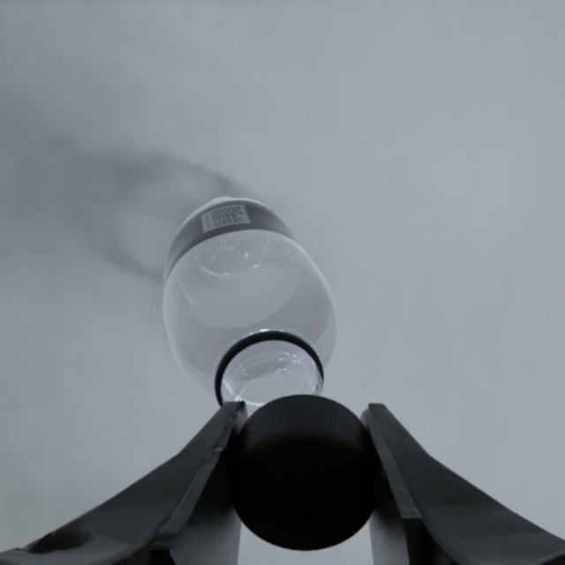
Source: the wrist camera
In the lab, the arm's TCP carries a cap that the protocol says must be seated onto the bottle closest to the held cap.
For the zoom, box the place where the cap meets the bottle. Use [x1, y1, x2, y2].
[170, 275, 460, 565]
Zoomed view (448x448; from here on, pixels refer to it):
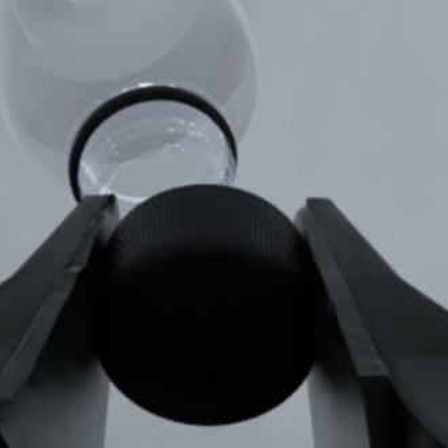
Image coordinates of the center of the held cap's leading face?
[206, 274]
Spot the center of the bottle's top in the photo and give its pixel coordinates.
[167, 209]
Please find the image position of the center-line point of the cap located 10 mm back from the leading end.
[205, 321]
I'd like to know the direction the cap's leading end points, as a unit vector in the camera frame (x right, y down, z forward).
[0.04, -0.35, 0.94]
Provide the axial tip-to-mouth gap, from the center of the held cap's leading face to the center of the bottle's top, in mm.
24
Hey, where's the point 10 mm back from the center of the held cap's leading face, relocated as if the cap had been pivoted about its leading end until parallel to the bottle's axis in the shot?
[221, 320]
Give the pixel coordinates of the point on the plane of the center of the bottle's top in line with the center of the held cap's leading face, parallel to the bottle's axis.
[178, 188]
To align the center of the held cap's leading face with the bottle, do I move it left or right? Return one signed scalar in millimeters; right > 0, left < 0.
-3
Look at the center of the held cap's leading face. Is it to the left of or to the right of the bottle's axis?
right
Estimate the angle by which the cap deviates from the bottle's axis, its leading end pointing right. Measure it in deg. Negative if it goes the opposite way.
11.5
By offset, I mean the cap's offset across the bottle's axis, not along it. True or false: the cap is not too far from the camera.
True
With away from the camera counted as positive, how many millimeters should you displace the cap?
3 mm
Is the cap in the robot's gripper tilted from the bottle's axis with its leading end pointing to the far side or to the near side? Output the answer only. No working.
far side
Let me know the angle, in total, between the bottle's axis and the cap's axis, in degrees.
11.9
